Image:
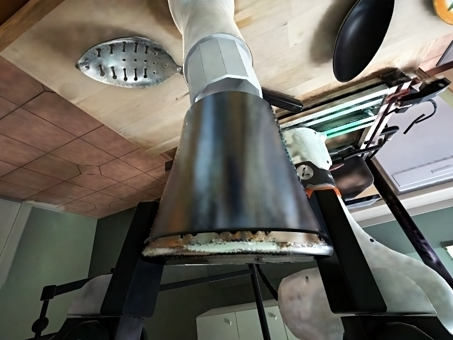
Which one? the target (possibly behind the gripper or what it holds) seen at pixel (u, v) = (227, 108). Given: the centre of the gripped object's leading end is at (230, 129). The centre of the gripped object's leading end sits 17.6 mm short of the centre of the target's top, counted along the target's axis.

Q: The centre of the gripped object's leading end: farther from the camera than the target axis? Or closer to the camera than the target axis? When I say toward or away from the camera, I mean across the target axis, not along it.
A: closer
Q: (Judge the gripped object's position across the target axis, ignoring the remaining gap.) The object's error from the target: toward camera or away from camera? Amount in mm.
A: Toward camera, 2.8 mm.
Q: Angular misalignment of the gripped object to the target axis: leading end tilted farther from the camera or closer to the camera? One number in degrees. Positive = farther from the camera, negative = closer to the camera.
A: 0
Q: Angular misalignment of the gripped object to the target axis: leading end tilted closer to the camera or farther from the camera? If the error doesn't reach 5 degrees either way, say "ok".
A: ok
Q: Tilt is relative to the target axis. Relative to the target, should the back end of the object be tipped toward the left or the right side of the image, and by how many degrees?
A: Toward the right side, 9 degrees
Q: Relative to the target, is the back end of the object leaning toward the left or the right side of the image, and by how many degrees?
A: Toward the left side, 9 degrees
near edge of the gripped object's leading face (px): (220, 91)
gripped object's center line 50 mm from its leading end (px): (234, 229)
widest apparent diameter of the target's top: 73 px
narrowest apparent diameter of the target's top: 56 px
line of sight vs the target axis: 43 degrees
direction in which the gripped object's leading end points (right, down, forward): [-0.02, -0.89, 0.46]
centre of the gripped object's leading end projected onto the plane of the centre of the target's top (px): (224, 105)
